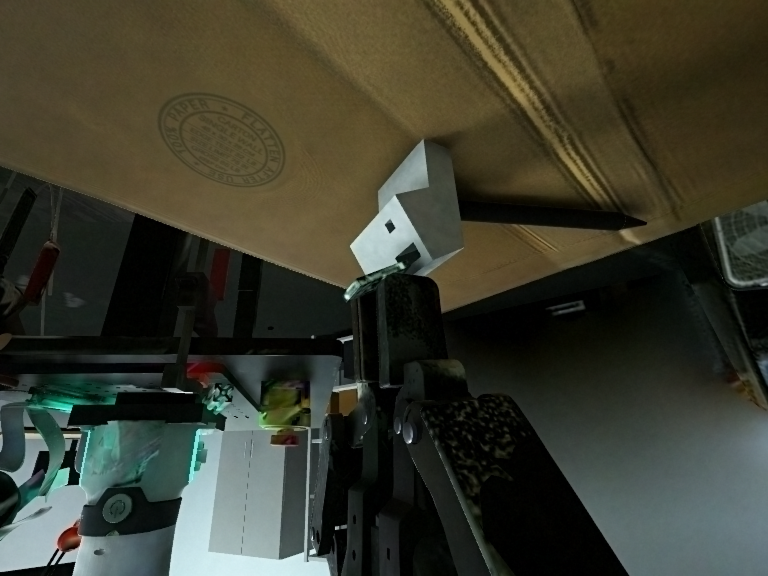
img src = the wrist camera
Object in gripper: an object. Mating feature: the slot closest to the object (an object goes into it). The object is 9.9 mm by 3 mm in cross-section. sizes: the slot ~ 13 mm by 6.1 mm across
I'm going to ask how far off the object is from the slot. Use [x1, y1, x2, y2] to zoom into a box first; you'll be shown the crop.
[330, 190, 480, 340]
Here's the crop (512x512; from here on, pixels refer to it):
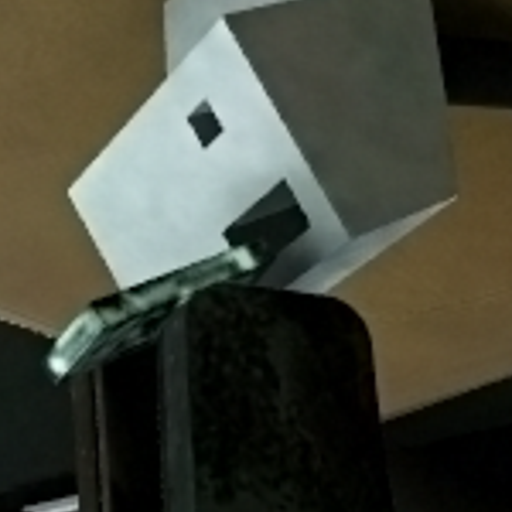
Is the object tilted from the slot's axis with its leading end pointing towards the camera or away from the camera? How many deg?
towards, 6°
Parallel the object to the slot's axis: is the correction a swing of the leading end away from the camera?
yes
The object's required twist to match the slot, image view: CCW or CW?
CW
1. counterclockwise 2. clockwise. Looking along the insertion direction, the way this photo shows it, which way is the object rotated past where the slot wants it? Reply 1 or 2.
1
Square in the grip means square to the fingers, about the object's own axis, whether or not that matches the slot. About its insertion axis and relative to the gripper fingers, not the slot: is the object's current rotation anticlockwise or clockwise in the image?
anticlockwise
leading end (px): [254, 272]
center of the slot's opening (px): [265, 229]
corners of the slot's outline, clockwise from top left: [221, 232], [284, 177], [312, 226], [247, 277]
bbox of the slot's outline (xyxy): [221, 177, 312, 277]
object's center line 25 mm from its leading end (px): [63, 349]
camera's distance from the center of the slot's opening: 14.2 cm
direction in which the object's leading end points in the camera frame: [0.78, -0.33, 0.53]
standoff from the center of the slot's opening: 4.1 mm
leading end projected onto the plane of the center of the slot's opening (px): [279, 262]
